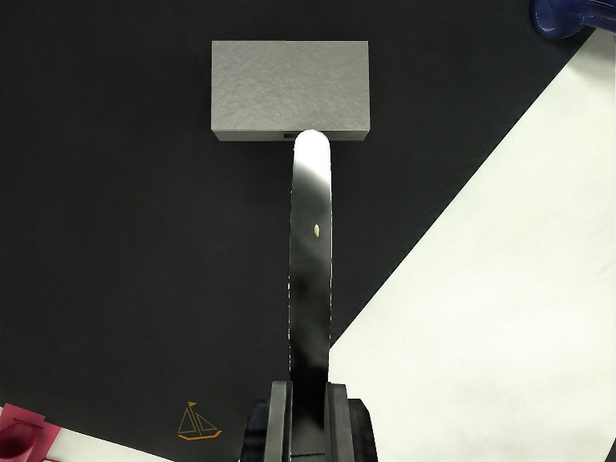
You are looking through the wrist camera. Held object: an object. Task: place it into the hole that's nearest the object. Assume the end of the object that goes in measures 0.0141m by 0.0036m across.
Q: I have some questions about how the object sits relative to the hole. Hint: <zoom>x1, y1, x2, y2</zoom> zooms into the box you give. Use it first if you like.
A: <zoom>190, 100, 380, 290</zoom>
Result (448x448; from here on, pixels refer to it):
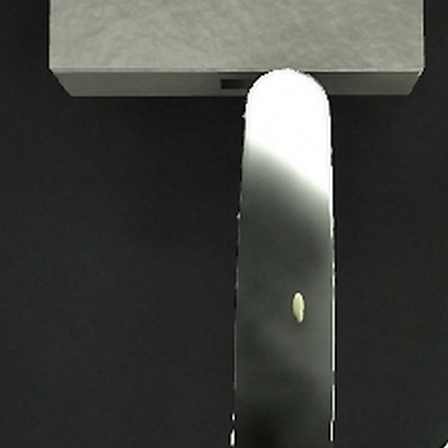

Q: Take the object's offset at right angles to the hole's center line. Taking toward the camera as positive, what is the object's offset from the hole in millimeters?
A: 7.9 mm

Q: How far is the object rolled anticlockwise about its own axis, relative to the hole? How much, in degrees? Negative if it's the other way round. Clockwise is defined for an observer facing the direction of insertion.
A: -6

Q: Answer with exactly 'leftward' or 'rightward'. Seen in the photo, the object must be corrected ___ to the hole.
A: leftward

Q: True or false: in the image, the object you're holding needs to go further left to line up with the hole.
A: True

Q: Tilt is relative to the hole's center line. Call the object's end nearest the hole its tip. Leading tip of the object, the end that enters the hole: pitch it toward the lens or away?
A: Away

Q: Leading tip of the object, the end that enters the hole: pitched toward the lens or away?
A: Toward the lens
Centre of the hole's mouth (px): (267, 84)
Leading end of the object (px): (286, 72)
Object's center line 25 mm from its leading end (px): (285, 244)
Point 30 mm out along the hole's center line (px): (269, 274)
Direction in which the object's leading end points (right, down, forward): [0.01, -1.00, -0.04]
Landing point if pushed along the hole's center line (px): (286, 64)
